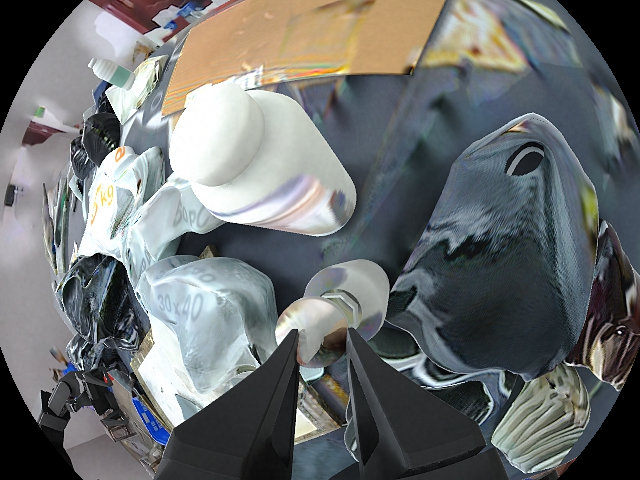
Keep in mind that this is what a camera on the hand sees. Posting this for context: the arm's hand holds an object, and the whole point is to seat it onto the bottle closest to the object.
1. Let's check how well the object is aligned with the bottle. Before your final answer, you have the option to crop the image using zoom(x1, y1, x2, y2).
zoom(210, 240, 380, 410)
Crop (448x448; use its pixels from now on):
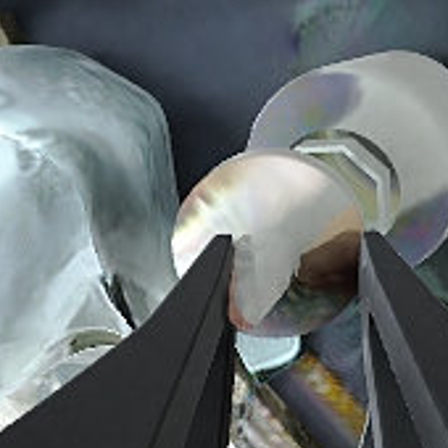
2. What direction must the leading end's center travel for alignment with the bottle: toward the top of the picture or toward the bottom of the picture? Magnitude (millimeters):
Down, 1 mm
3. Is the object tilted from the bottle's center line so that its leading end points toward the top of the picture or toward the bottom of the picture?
Down
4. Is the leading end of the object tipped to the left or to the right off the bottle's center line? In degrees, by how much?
Left, 12.8°
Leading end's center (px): [275, 232]
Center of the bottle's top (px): [324, 204]
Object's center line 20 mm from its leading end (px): [263, 266]
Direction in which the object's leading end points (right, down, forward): [0.09, 0.07, 0.99]
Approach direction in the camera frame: [0.31, 0.04, 0.95]
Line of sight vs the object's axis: 18.9°
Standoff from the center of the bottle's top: 25 mm
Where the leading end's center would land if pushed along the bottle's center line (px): [309, 200]
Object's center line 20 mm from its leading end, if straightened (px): [238, 267]
